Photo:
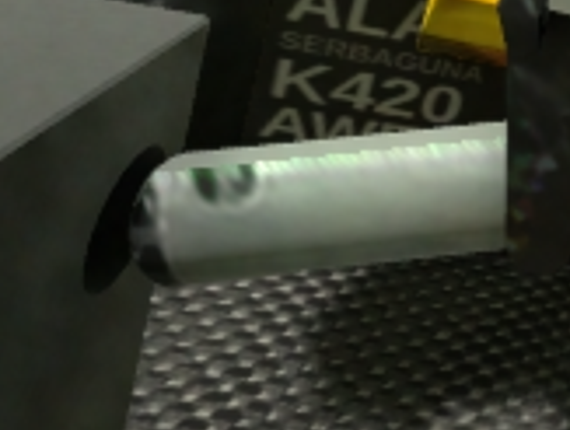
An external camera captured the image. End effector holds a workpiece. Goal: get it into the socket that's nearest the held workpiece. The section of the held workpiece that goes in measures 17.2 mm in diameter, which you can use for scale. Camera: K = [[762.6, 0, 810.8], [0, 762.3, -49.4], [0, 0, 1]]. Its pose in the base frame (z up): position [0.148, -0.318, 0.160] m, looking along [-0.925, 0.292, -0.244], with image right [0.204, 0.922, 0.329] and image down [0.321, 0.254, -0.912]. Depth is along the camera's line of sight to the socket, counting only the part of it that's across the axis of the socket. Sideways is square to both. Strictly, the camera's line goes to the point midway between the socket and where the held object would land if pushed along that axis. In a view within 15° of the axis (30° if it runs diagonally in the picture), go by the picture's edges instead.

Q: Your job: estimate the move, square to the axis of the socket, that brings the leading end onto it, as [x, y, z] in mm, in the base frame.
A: [0.2, 0.0, -0.4]

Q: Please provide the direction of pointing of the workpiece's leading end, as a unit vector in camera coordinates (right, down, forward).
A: [-0.99, 0.08, -0.09]

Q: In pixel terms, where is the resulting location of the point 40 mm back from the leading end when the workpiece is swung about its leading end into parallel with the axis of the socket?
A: x=486, y=250

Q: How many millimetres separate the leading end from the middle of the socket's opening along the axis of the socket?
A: 5.3 mm

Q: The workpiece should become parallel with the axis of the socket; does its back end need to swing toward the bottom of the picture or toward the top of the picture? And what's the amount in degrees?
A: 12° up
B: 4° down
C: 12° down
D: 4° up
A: C

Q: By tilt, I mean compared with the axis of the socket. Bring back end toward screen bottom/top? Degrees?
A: Toward screen bottom, 12°

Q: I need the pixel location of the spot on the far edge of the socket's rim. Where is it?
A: x=151, y=219

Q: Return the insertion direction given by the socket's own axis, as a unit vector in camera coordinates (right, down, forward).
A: [-0.91, -0.24, -0.34]

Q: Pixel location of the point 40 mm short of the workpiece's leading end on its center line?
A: x=480, y=186

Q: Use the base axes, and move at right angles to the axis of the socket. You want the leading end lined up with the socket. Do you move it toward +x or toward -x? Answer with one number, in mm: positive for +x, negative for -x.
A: +0.2

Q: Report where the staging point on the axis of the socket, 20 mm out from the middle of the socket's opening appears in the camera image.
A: x=298, y=234

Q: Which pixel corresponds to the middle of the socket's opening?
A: x=127, y=217

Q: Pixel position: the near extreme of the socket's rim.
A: x=99, y=214

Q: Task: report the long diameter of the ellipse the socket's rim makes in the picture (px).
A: 165 px

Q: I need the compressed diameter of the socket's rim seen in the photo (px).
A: 50 px

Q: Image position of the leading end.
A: x=176, y=219

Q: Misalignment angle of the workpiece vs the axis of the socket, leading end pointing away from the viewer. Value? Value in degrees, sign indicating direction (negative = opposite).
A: +21

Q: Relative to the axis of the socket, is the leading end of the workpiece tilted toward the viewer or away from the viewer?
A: away

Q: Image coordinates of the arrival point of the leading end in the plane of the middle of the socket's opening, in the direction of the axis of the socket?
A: x=128, y=214
